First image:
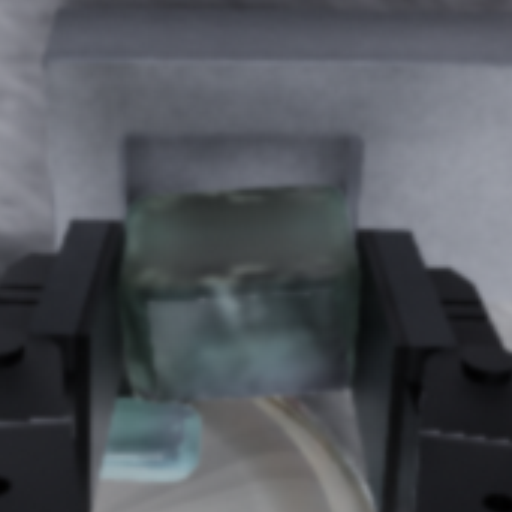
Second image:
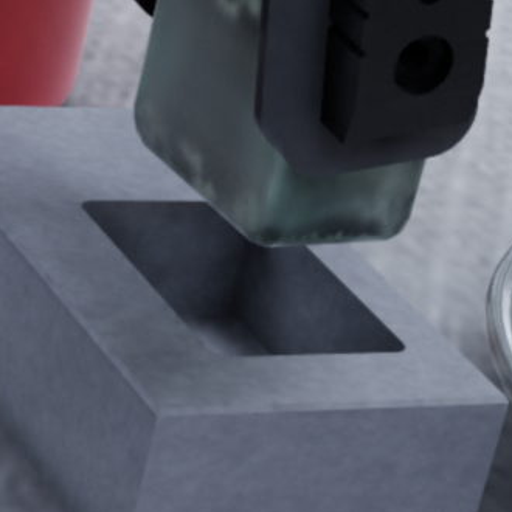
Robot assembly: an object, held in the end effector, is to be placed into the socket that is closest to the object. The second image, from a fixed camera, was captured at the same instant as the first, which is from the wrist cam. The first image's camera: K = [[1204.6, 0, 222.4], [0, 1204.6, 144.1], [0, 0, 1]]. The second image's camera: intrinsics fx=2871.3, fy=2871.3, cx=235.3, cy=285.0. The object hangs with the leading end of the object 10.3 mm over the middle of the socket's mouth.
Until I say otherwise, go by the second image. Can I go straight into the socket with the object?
No. Roll the object 5° clockwise, as seen from its tail end. Then push it straight in.
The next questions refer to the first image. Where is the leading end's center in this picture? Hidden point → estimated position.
[238, 239]
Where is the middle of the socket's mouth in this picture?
[239, 202]
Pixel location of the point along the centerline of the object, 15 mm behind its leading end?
[240, 299]
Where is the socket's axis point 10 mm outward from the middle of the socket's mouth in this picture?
[241, 238]
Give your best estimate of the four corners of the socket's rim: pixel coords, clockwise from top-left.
[117, 131], [365, 134], [354, 269], [121, 267]
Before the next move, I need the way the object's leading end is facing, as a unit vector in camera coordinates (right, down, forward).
[0.00, -0.47, 0.88]
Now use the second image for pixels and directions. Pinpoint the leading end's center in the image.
[261, 191]
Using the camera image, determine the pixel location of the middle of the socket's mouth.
[239, 274]
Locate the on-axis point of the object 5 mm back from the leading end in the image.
[271, 150]
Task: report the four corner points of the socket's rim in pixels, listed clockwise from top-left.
[75, 200], [260, 201], [411, 351], [215, 357]
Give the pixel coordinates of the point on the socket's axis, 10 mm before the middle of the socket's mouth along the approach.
[259, 193]
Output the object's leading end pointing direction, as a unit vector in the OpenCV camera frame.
[-0.22, 0.88, 0.42]
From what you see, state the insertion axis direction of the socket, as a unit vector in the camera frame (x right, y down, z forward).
[-0.22, 0.89, 0.41]
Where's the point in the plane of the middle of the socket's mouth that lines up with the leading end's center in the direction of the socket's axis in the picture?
[240, 275]
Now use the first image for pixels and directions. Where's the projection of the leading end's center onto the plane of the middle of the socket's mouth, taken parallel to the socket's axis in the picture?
[237, 202]
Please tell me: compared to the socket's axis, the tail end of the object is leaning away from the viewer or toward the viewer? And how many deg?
0°
